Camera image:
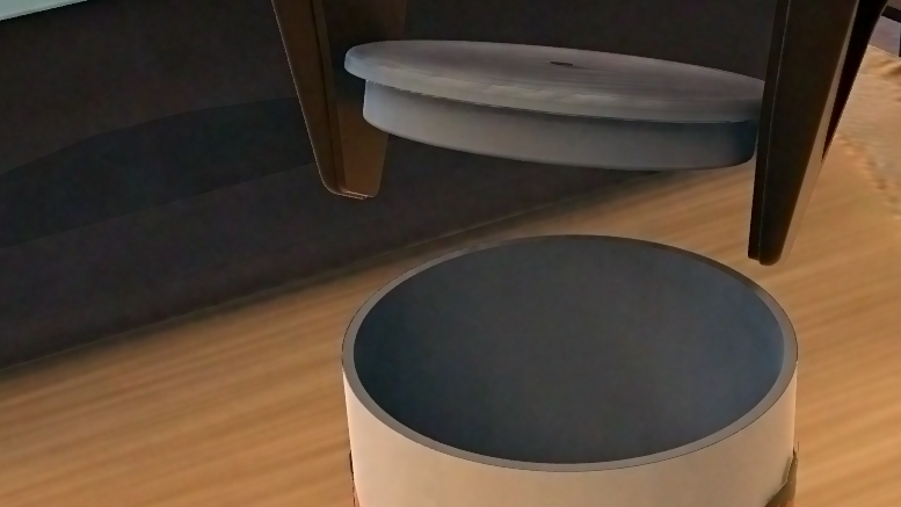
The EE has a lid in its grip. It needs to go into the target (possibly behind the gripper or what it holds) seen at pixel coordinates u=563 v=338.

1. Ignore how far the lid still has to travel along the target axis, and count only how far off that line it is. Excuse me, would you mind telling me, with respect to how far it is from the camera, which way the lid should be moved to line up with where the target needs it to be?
Nearer the camera
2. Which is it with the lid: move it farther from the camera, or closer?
Move it closer to the camera, 21 mm.
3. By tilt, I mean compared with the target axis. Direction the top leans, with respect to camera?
Away from the camera.
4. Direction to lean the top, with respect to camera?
Toward the camera.
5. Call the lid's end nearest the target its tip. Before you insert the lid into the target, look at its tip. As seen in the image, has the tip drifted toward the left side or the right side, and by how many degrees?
The left side, 8 degrees
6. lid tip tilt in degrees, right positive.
-8
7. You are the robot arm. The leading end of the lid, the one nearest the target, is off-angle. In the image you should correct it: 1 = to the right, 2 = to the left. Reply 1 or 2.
1
